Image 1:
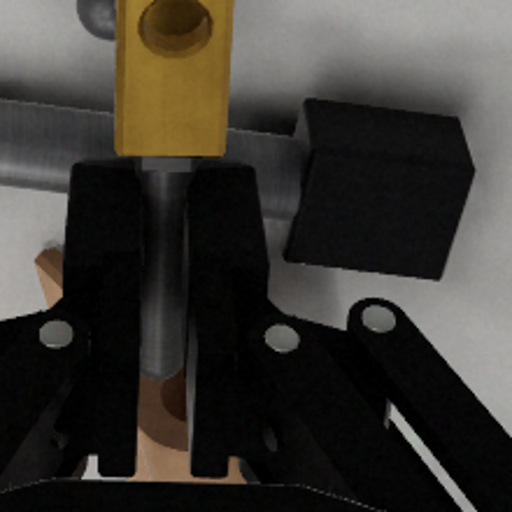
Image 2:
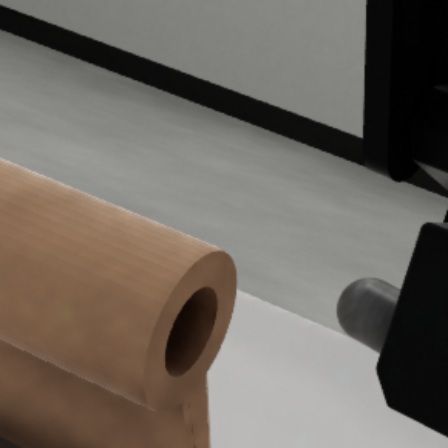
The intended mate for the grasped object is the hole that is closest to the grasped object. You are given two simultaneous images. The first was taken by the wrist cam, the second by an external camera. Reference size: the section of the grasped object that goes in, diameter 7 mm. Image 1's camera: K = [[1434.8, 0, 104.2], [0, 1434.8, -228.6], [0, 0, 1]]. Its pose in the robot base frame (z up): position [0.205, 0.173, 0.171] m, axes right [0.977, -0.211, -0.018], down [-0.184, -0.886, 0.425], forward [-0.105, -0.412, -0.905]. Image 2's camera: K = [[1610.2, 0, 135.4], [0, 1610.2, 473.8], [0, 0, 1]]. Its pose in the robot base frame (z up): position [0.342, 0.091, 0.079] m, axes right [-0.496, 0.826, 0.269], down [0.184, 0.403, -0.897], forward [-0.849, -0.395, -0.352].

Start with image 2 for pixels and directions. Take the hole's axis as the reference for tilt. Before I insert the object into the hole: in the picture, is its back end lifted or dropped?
Dropped
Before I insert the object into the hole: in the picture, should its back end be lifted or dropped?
Lifted
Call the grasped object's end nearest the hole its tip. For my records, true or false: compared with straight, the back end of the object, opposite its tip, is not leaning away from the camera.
True
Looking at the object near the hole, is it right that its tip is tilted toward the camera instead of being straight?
No
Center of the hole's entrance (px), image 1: x=200, y=389
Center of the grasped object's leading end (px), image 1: x=157, y=371
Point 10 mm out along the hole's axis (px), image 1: x=186, y=335
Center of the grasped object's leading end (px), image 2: x=344, y=296
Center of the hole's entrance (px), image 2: x=191, y=332
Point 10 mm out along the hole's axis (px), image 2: x=267, y=365
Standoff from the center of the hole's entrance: 15 mm
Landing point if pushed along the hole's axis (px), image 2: x=228, y=249
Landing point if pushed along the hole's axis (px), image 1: x=180, y=454
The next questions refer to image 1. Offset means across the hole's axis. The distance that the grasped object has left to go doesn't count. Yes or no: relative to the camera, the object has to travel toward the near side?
No
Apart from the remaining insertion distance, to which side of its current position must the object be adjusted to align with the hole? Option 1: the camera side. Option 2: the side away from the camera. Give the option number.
2
